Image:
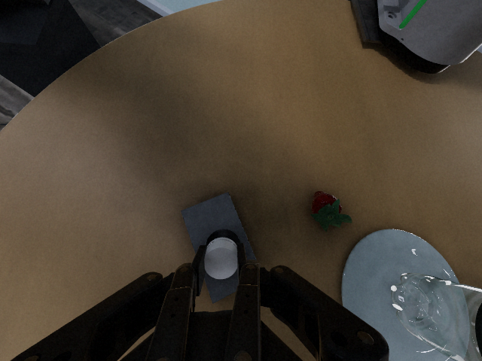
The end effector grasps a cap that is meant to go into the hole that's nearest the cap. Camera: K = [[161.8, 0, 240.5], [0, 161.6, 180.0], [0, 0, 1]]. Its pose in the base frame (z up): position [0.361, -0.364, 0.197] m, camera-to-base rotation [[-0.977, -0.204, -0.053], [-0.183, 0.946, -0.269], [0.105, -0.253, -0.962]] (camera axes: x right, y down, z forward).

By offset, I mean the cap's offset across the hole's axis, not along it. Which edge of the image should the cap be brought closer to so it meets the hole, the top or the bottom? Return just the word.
top
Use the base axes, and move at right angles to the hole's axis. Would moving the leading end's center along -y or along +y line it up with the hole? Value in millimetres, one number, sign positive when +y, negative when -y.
-3.5
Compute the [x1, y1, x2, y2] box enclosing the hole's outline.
[204, 229, 241, 268]
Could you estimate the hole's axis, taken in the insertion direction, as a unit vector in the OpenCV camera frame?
[-0.11, 0.25, 0.96]
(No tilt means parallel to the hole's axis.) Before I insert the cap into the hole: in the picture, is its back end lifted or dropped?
Dropped
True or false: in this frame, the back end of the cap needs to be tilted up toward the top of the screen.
True
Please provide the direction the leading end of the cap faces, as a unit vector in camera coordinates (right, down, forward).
[-0.05, -0.11, 0.99]
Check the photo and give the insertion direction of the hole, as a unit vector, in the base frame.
[0.00, 0.00, -1.00]
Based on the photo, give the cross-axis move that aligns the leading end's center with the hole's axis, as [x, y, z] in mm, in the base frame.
[-0.1, -3.5, 0.0]
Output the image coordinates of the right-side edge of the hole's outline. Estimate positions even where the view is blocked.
x=241, y=247
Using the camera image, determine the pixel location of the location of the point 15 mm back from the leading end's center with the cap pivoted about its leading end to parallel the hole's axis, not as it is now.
x=222, y=255
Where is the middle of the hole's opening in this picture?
x=223, y=248
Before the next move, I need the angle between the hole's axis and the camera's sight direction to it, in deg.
8°
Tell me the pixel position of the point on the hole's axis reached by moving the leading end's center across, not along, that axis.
x=223, y=248
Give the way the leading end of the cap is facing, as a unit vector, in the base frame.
[0.02, -0.36, -0.93]
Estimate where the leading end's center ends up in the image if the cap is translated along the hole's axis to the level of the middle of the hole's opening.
x=222, y=251
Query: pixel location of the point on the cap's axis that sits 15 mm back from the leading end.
x=221, y=262
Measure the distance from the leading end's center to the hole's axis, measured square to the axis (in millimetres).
3.5 mm
